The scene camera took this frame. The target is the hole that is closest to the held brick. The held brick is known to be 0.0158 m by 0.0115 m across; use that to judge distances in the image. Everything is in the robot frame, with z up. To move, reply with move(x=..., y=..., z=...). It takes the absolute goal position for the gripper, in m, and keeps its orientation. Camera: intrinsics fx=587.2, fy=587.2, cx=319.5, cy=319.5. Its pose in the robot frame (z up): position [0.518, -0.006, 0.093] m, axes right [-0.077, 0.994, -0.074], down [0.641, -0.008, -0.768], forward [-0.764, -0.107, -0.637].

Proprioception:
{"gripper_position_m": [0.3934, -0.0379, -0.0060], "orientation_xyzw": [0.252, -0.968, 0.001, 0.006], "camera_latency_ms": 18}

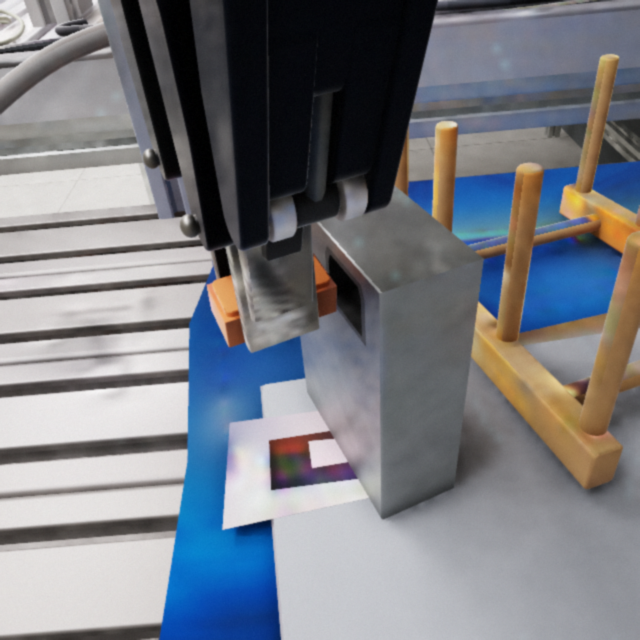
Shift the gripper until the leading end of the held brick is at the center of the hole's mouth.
move(x=0.3948, y=-0.0325, z=-0.0102)
